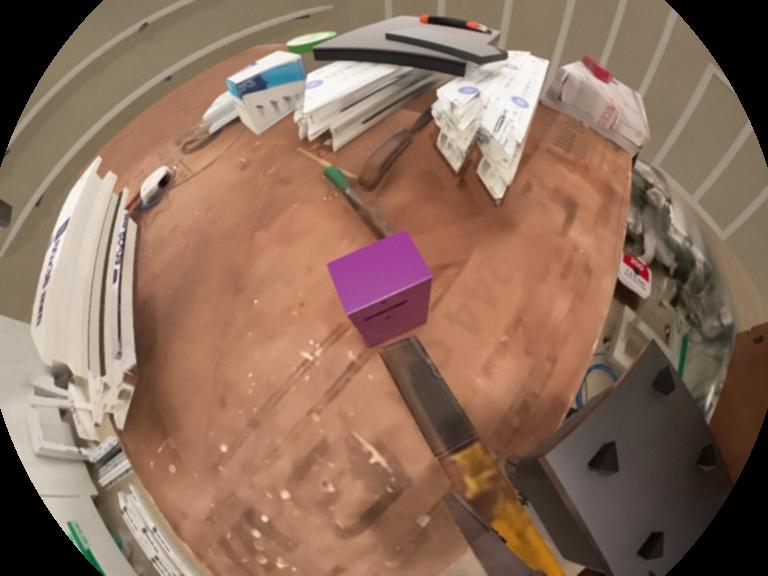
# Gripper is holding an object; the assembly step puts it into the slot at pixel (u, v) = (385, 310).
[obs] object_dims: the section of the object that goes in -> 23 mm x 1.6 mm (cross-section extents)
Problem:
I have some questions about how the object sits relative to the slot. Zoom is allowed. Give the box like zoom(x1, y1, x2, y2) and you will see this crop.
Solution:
zoom(320, 250, 520, 450)
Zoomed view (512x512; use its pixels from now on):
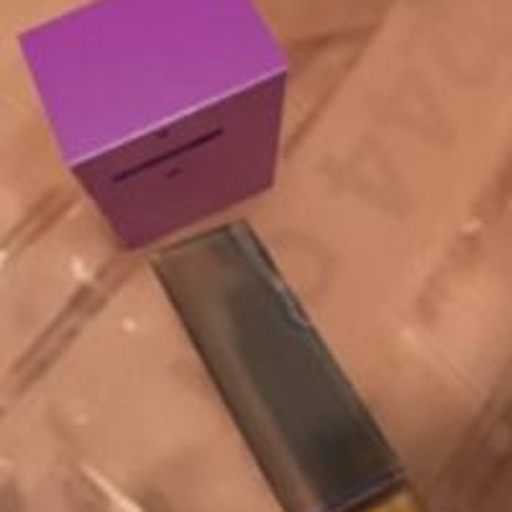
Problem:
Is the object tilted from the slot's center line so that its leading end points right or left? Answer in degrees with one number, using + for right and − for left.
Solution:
-4.3
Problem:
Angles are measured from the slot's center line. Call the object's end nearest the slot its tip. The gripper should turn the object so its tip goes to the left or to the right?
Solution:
So the tip goes to the right.
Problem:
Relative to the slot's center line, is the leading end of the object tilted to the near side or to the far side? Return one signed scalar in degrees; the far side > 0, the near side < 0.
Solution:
15.5
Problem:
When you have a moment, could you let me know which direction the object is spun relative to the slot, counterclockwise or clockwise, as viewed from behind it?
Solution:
Clockwise
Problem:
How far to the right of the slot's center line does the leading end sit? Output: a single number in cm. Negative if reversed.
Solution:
-0.2
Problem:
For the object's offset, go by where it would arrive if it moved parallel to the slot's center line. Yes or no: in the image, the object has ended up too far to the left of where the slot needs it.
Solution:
Yes
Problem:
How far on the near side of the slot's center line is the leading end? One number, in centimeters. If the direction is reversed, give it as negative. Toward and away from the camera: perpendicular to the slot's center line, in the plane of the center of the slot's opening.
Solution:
-0.8
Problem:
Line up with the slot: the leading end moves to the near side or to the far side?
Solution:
Near side
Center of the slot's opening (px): (168, 155)
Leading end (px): (196, 236)
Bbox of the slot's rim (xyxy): [110, 127, 223, 183]
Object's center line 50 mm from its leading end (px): (317, 443)
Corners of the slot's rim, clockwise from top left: (110, 177), (223, 127), (223, 133), (113, 183)
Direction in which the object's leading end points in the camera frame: [-0.41, -0.65, 0.64]
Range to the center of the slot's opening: 14.6 cm
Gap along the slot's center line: 1.6 cm
